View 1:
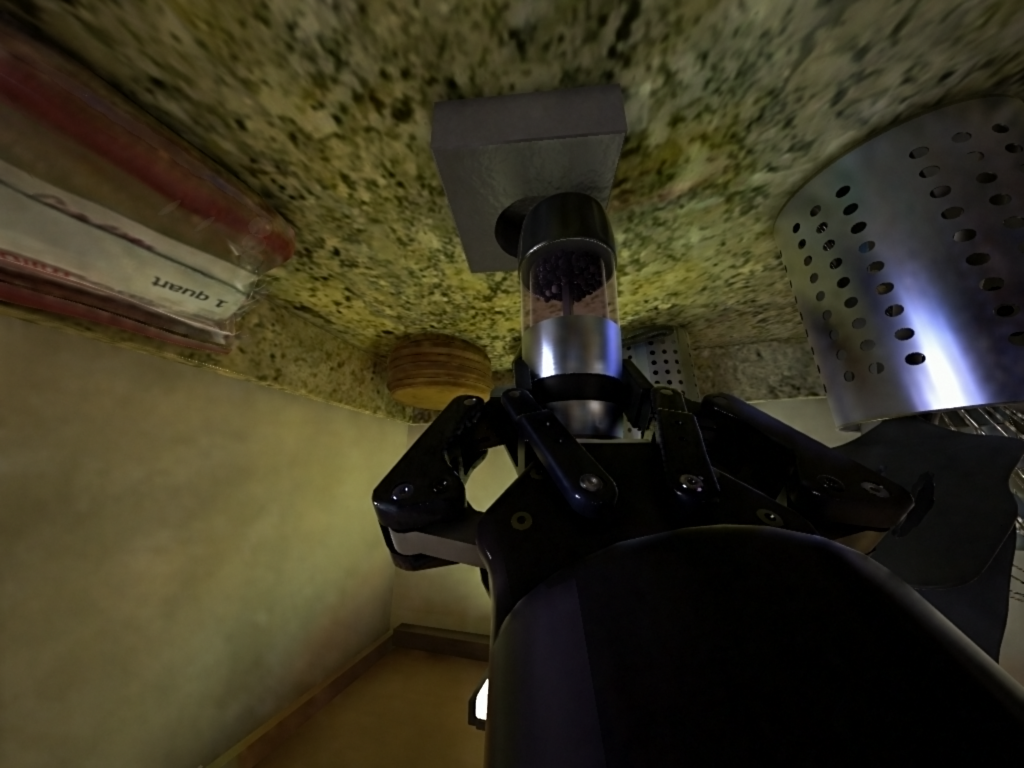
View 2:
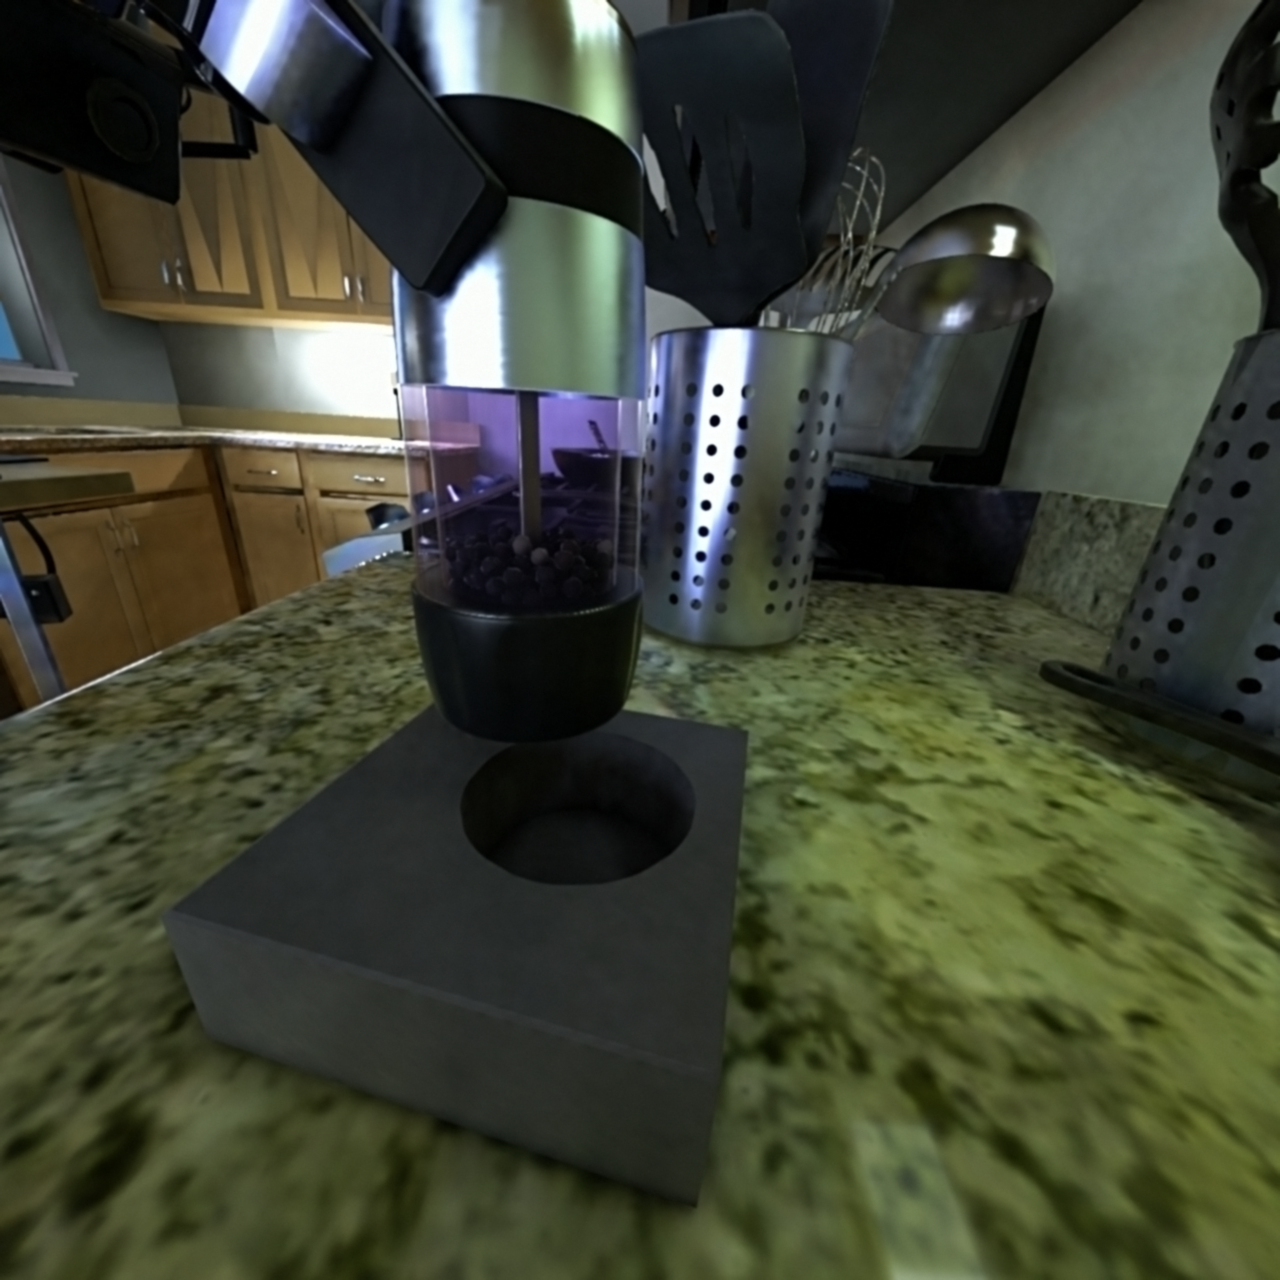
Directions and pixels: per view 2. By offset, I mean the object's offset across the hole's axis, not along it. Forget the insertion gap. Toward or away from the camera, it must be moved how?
Toward the camera
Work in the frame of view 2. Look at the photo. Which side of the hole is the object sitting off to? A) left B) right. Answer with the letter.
A
